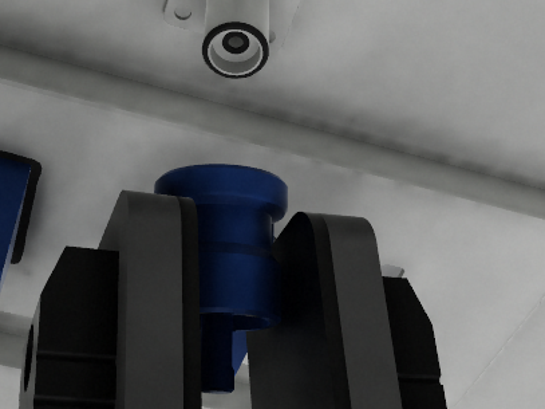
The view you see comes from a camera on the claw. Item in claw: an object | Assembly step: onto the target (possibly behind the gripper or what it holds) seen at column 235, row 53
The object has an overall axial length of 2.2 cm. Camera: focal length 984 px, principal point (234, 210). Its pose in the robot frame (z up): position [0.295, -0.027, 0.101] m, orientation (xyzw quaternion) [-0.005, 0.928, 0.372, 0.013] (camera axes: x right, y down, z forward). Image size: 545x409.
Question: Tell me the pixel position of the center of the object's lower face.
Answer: (221, 183)
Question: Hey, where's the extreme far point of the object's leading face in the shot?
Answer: (219, 202)
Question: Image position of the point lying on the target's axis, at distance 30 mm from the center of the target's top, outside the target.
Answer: (227, 220)
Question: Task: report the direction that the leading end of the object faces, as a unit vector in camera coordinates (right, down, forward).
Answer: [0.02, -0.96, 0.27]
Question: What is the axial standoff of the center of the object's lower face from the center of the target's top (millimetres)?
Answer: 24.2 mm
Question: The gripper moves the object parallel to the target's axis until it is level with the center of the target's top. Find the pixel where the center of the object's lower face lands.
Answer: (228, 54)
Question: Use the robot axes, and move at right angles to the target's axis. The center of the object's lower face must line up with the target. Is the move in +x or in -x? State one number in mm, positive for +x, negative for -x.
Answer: -0.8
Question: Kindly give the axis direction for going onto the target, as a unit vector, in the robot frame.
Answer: [0.00, 0.00, -1.00]
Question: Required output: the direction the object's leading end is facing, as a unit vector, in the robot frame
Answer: [0.00, -0.51, -0.86]
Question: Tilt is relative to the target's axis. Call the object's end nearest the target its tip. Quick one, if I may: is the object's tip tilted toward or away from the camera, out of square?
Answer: Toward
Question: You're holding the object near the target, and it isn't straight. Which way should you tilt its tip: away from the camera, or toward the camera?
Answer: away
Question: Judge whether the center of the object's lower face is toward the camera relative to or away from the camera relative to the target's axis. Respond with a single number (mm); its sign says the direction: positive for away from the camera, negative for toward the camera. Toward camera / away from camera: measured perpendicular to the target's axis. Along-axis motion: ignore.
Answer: 0.2
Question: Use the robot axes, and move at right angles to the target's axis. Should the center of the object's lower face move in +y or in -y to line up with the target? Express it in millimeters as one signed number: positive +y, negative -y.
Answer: -0.2
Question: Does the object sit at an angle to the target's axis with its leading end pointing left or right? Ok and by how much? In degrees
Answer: left, 1°
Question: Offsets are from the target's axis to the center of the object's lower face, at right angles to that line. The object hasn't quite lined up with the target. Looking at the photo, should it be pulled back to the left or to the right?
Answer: It should be pulled back to the right.
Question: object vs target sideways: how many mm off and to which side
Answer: 0.8 mm, left
